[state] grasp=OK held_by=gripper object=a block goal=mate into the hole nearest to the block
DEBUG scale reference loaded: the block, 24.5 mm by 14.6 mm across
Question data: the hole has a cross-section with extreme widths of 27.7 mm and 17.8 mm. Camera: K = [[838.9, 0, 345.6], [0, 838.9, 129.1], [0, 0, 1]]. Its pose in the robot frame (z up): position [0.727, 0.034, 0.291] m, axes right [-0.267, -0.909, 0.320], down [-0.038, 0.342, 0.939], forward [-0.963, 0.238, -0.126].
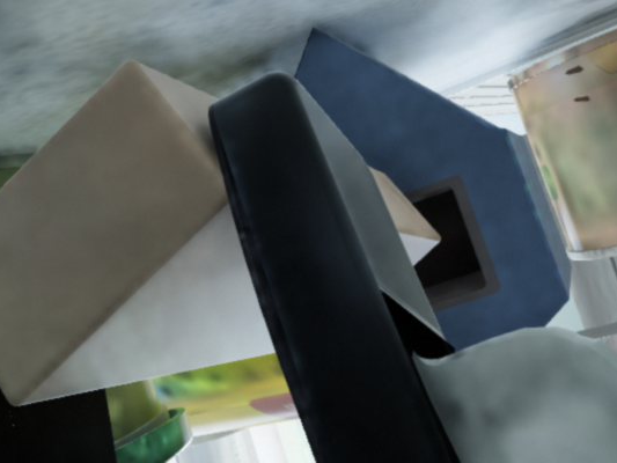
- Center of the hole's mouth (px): [392, 261]
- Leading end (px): [358, 256]
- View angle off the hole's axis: 13.9 deg
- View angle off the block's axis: 17.2 deg
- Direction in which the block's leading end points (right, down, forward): [0.31, 0.17, 0.94]
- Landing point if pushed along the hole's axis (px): [372, 250]
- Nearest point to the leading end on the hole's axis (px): [380, 268]

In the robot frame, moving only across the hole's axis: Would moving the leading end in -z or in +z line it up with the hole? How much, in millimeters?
+z, 2.8 mm

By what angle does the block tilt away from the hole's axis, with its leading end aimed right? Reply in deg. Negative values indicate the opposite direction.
+2.6

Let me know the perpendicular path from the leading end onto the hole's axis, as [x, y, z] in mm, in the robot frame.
[0.0, -2.8, 2.8]

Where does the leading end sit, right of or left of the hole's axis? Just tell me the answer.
Left

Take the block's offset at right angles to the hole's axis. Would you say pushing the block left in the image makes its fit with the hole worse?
Yes

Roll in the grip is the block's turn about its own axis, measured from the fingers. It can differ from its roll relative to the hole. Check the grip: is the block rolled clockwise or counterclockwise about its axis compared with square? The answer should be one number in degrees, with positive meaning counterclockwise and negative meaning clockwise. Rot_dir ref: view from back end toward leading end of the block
+15.2

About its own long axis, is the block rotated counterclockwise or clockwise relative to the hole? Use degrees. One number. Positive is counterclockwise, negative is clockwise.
+23.9

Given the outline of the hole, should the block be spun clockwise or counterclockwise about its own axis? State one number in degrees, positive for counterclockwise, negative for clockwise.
-23.9

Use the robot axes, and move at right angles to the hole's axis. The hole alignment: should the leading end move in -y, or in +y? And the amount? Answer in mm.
-y, 2.8 mm

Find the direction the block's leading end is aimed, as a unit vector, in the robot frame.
[-0.99, 0.00, 0.14]

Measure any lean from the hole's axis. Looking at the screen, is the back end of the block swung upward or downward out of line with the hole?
upward

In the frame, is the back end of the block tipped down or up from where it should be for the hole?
up

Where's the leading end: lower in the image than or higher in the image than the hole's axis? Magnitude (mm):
Higher, 1.7 mm

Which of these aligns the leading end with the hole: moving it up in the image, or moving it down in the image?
Down
